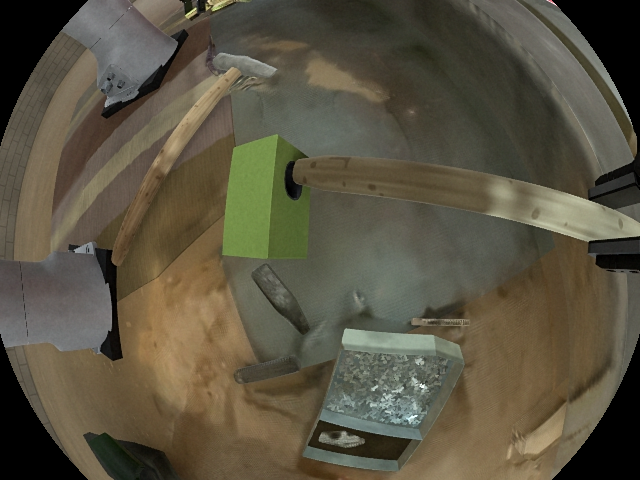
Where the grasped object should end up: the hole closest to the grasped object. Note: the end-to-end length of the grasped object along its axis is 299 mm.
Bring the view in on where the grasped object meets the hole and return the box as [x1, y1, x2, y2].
[280, 110, 440, 270]
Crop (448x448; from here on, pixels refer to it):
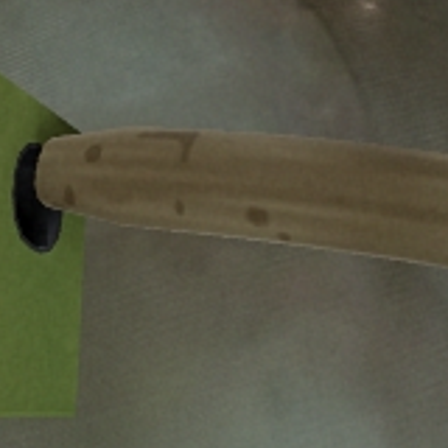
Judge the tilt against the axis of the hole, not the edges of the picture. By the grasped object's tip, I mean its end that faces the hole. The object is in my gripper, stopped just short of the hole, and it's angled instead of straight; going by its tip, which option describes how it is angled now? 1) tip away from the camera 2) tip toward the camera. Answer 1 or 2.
1
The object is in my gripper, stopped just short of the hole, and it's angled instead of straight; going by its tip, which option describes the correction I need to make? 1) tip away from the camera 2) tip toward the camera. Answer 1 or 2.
2
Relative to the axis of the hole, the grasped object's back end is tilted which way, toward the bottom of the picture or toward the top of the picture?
Down
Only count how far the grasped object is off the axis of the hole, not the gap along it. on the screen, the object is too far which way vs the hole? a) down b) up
b
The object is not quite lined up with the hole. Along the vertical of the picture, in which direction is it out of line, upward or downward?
Upward
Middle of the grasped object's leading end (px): (52, 172)
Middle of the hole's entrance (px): (39, 197)
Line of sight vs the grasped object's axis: 56°
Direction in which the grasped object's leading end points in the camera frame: [-0.88, -0.18, 0.45]
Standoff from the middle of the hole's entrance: 3.7 mm
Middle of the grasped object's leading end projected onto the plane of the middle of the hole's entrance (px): (38, 174)
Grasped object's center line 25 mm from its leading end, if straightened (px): (156, 158)
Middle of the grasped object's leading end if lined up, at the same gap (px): (53, 195)
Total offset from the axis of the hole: 5.3 mm
